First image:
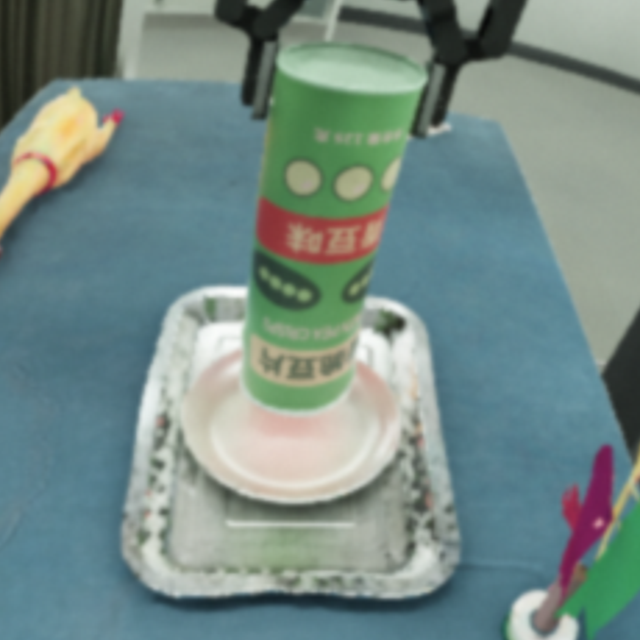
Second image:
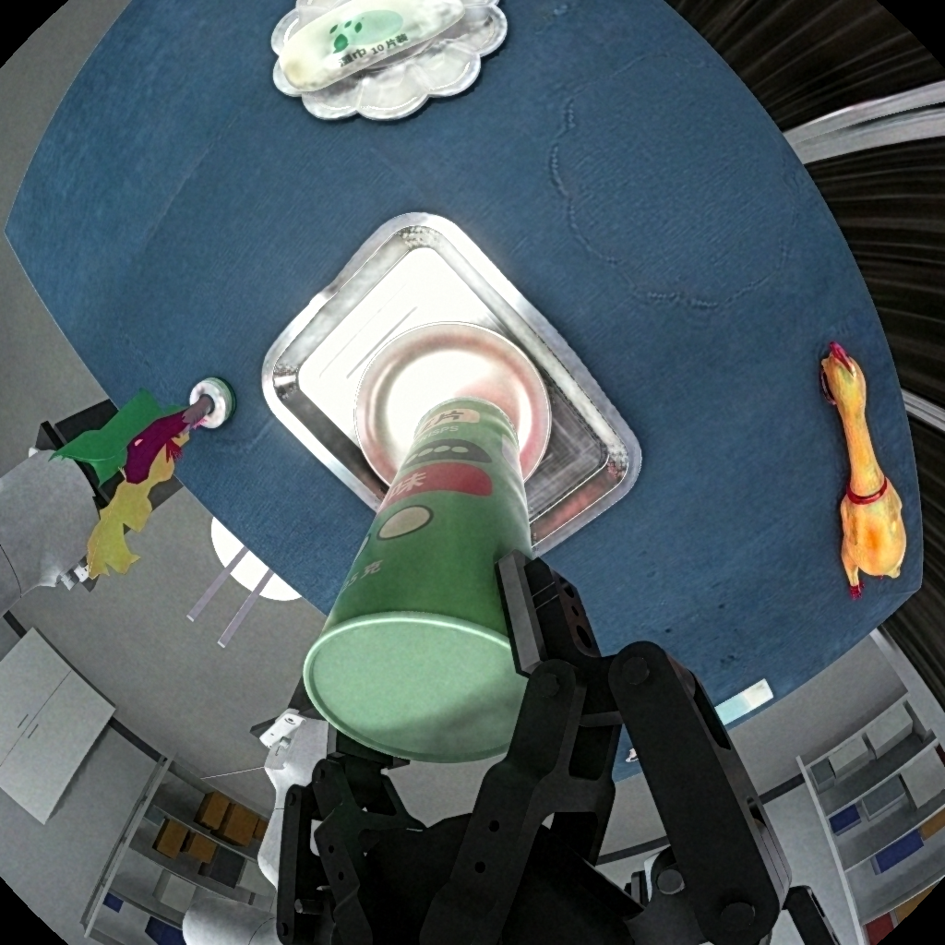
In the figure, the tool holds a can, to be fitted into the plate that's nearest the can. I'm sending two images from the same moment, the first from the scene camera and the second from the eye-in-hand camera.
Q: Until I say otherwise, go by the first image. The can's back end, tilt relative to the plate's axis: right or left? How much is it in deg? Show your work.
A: Leading end at (295, 377)
50 mm back along its center line: (304, 313)
If it were straight, that would be at (306, 314)
The difference has a component of 2.0 px left
At about 1.72 px/mm, that's 2.0 / 1.72 = 1.2 mm
Its back end leans asin(1.2 / 50) = 1° that way, so its leading end points right
Final answer: 1 degree left

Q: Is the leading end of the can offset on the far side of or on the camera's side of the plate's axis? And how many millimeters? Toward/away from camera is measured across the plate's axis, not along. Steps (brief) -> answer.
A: The first image: leading end at (295, 377), plate at (292, 411)
The second image: leading end at (466, 447), plate at (449, 422)
Let g be the gap along the axis, d the offset away from the first image's camera, and s the offset to the right in the first image
s ≈ -1.1 mm
In the first image it looks 21.0 mm out along the axis: 0.71 g + 0.71 d = 21.0
In the second image it looks 16.1 mm across the axis (right is positive): 0.85 d - 0.52 s = 16.1
Solving: g = 11.3 mm, d = 18.3 mm
Final answer: 18.3 mm to the far side
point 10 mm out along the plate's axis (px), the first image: (294, 400)
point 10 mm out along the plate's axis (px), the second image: (448, 427)
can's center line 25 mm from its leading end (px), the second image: (463, 461)
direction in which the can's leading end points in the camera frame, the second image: [0.04, -0.40, 0.91]
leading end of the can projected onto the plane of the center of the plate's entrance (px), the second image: (467, 441)
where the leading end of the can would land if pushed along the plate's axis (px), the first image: (293, 391)

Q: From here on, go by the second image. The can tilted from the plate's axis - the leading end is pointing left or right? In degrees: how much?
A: 1 degree left
